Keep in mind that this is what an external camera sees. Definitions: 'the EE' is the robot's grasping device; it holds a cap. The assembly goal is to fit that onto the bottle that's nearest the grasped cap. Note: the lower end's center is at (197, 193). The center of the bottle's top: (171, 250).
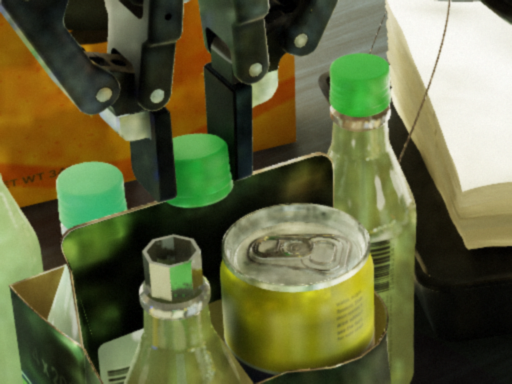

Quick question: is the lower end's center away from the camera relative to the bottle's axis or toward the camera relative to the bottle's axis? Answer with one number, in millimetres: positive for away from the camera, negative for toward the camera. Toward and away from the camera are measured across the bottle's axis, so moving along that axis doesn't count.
7

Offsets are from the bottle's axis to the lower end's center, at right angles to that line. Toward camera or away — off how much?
7 mm away from the camera.

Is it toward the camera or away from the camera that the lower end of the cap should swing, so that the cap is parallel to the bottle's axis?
away

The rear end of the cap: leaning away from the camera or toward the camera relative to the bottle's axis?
away

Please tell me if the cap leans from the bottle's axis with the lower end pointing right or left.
right

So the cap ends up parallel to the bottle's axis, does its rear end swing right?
yes
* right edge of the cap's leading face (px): (233, 189)
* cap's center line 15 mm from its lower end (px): (191, 154)
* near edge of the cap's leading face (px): (198, 208)
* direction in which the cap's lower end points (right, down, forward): [0.11, 0.91, 0.41]
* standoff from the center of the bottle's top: 19 mm
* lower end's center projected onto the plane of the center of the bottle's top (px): (200, 237)
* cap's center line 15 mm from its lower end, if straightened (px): (194, 157)
